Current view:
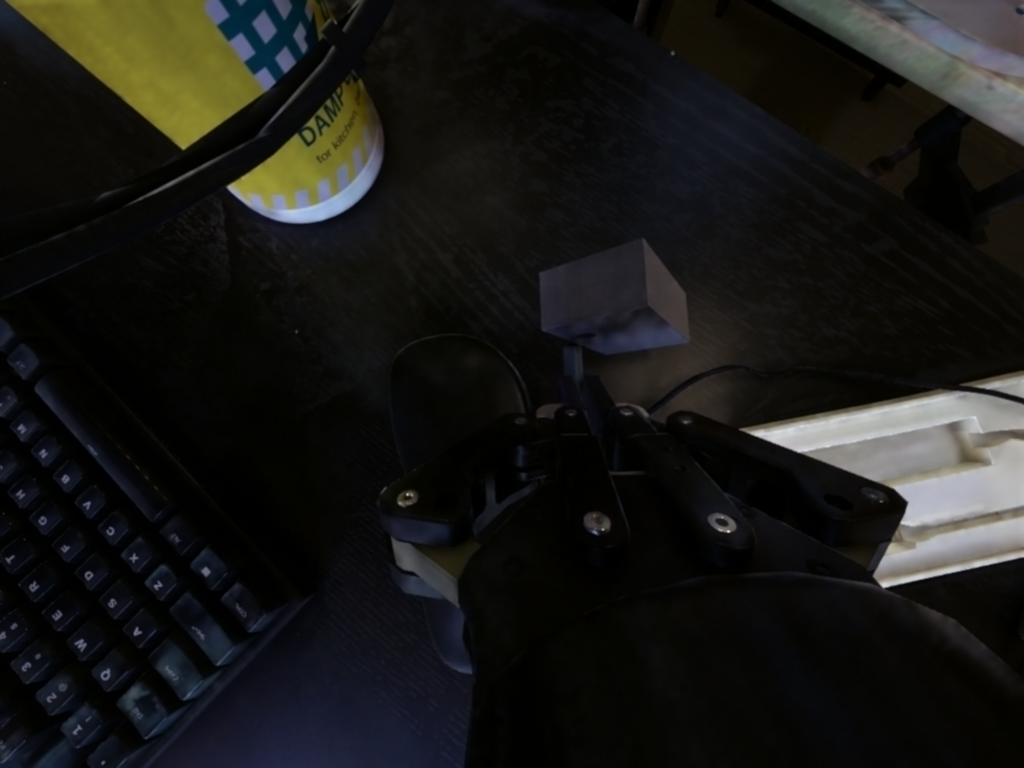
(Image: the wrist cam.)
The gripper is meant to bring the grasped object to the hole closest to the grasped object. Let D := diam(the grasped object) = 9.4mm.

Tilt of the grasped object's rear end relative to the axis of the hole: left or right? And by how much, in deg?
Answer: 0 degrees
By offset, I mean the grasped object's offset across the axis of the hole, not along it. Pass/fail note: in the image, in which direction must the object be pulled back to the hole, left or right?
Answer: Right
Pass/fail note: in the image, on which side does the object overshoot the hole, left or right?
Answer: Left
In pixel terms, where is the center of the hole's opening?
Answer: (585, 336)
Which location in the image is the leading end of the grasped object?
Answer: (572, 344)
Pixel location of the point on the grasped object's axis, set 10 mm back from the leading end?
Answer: (573, 363)
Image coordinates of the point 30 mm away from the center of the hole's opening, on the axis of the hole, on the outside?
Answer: (588, 396)
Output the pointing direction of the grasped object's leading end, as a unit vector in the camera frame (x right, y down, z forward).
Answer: [-0.03, -0.99, 0.11]
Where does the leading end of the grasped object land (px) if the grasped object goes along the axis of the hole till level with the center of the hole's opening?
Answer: (571, 338)
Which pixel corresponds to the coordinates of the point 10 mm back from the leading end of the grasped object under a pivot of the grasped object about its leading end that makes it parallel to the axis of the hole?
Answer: (572, 363)
